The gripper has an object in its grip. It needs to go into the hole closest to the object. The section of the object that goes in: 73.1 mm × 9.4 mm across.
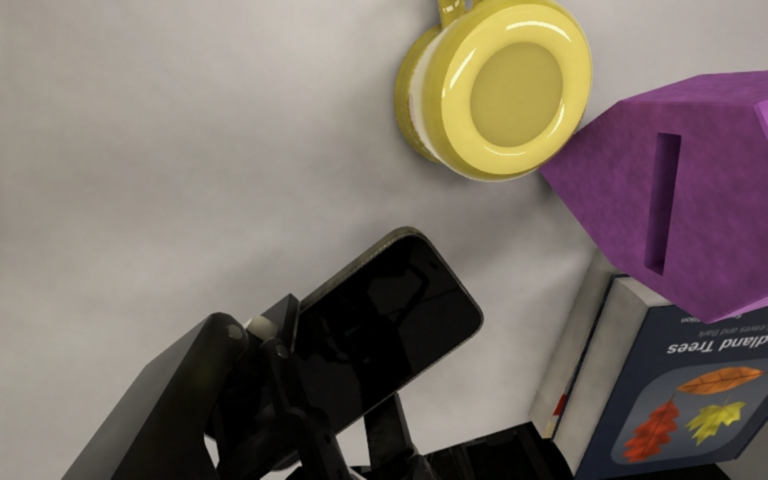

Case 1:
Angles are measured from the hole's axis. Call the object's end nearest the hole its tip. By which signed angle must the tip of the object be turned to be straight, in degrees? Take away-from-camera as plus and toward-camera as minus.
+7.0°

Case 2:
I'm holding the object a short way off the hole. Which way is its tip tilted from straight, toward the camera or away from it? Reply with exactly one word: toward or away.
toward

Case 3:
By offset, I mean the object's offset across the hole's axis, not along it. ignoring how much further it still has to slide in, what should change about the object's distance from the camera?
make it farther

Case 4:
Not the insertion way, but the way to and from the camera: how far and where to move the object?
4.9 mm farther from the camera

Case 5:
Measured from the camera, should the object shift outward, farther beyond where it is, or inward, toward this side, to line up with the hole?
Outward

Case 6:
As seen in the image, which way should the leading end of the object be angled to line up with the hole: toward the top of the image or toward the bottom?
bottom

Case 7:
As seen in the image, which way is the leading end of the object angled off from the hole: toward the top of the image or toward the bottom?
top
